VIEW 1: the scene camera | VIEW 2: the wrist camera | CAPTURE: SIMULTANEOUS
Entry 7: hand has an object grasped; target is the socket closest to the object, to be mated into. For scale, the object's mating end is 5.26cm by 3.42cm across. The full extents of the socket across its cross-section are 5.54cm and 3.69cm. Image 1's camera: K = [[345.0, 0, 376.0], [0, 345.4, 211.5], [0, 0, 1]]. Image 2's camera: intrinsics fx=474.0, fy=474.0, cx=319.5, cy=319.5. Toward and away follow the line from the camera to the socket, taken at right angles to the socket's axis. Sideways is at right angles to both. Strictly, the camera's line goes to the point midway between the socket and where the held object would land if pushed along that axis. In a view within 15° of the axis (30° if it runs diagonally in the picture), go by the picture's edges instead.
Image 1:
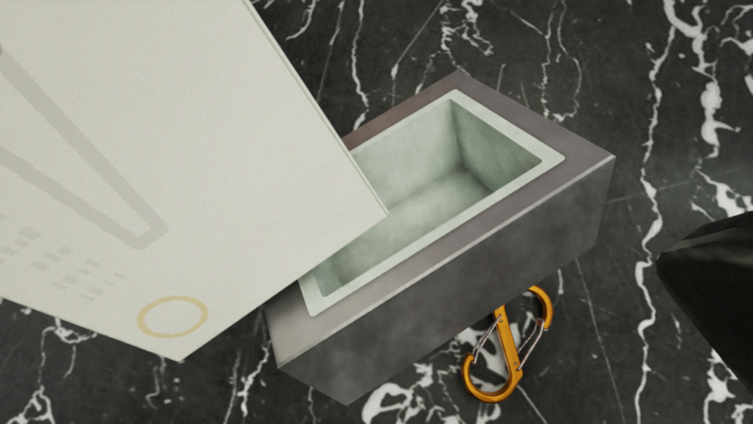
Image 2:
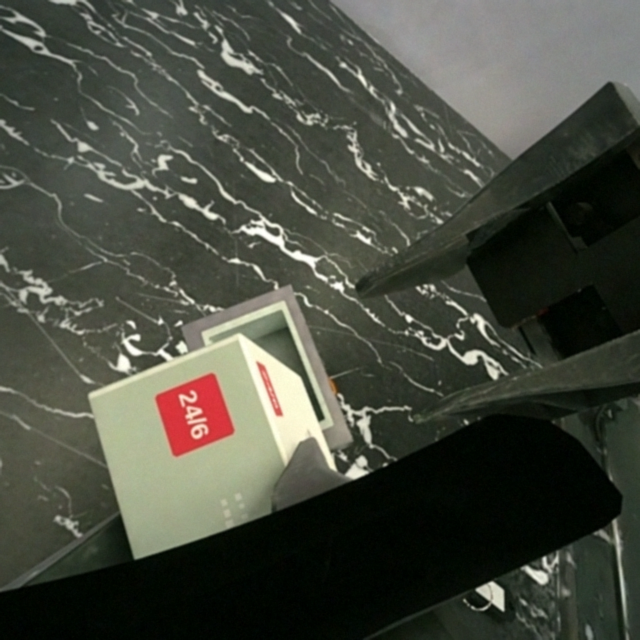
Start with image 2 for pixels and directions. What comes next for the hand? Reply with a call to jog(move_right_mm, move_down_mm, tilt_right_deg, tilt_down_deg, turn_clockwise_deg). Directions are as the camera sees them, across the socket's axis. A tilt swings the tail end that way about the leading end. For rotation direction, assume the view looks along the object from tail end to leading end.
jog(-10.3, -31.3, 1, -6, 0)
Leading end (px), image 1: (271, 237)
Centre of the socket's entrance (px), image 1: (396, 181)
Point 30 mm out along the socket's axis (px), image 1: (351, 71)
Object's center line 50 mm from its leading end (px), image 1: (42, 40)
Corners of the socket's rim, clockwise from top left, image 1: (282, 196), (449, 98), (544, 161), (323, 298)
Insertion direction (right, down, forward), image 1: [0.32, 0.61, 0.72]
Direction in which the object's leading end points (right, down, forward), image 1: [0.42, 0.59, 0.69]
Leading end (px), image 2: (285, 448)
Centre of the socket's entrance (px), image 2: (265, 377)
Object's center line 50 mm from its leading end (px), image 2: (263, 458)
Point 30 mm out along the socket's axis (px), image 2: (252, 362)
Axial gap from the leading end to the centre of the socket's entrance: 3.8 mm
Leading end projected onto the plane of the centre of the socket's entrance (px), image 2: (286, 448)
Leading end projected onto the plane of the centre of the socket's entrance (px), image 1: (279, 246)
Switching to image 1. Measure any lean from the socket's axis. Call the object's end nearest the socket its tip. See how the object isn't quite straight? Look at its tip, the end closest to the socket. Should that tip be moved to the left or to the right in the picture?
Left
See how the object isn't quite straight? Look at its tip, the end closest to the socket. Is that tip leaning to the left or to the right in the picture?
Right
